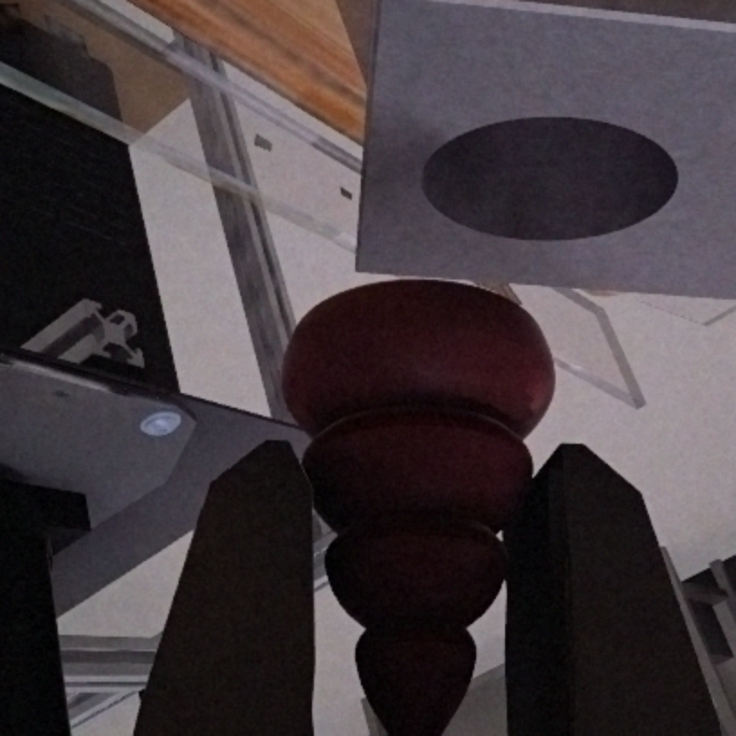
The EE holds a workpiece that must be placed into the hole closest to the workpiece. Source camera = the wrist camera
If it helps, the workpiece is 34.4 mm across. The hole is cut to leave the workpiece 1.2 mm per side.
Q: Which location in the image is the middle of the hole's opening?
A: (548, 185)
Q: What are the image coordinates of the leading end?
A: (419, 330)
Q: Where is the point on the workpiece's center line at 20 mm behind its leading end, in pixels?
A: (417, 475)
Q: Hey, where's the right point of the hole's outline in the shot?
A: (676, 187)
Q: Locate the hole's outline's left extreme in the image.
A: (420, 183)
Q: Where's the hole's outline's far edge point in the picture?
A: (541, 240)
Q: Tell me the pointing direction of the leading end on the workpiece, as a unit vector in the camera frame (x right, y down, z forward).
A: [-0.02, -0.86, 0.50]
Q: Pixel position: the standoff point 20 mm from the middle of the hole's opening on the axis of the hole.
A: (549, 313)
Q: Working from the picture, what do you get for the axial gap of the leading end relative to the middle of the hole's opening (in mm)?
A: 25.6
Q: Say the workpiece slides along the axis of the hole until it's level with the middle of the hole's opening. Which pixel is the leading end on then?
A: (426, 157)
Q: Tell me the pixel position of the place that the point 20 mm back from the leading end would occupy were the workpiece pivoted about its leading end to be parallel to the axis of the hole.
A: (412, 482)
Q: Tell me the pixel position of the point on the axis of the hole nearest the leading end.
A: (549, 352)
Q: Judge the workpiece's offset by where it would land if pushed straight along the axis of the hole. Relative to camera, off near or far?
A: Near
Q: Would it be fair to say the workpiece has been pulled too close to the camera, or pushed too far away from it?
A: pulled
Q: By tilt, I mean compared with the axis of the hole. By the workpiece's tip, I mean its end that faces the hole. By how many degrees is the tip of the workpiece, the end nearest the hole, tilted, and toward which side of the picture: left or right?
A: 2.1° to the left
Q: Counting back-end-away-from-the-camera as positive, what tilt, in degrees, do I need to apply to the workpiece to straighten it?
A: 7.8 degrees
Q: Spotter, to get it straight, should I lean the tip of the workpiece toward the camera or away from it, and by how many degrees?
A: Toward the camera, 7.8°
